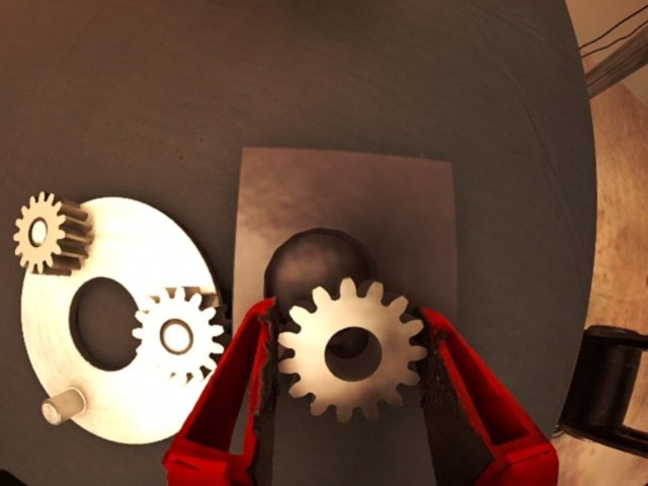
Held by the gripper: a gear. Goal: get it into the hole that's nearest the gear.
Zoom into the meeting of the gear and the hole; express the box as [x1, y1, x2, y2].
[100, 100, 480, 480]
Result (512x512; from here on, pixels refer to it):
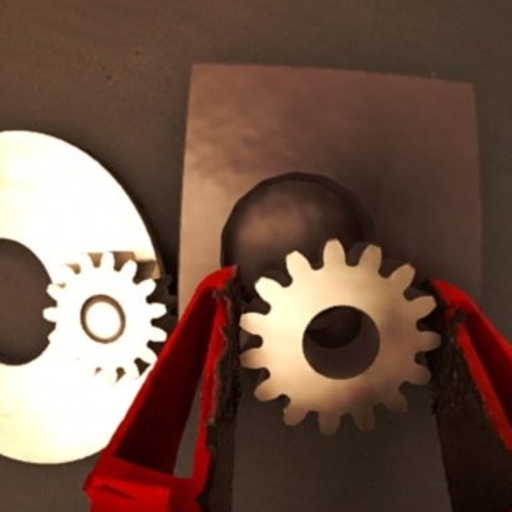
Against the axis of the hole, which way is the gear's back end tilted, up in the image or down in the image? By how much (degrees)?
Down, 1.2°
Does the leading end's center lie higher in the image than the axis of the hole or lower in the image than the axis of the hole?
Lower
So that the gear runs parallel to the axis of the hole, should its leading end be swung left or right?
Left
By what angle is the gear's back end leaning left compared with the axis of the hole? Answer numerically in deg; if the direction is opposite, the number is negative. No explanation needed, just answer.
6.3
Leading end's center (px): [332, 320]
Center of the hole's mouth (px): [300, 251]
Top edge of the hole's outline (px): [300, 171]
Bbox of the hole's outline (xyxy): [220, 171, 378, 330]
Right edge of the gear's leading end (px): [413, 318]
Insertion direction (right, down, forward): [-0.11, 0.13, 0.99]
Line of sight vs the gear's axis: 11.2°
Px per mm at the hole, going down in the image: 3.5
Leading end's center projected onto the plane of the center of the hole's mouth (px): [324, 313]
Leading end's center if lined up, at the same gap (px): [306, 251]
